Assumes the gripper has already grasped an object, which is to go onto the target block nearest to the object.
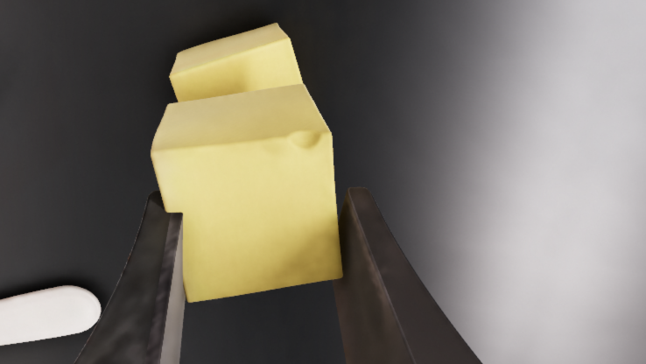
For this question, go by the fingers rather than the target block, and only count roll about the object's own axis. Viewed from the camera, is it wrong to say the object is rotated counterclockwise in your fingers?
No

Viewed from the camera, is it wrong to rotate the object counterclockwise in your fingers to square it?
Yes

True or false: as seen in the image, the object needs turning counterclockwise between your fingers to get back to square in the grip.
False

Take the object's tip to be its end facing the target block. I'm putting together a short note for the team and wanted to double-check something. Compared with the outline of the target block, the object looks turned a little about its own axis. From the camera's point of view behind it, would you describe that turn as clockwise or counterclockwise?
Clockwise

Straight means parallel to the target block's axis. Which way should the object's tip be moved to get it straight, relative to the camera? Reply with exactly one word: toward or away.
away

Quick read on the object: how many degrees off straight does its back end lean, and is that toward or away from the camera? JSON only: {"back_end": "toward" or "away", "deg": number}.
{"back_end": "away", "deg": 2.9}

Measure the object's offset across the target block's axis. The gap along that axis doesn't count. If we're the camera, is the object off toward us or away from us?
away from us

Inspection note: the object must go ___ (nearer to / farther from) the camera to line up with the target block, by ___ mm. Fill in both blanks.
Nearer to, 6.5 mm

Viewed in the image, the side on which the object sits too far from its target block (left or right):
Left

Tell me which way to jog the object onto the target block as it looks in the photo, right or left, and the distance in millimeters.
Right, 1.1 millimeters
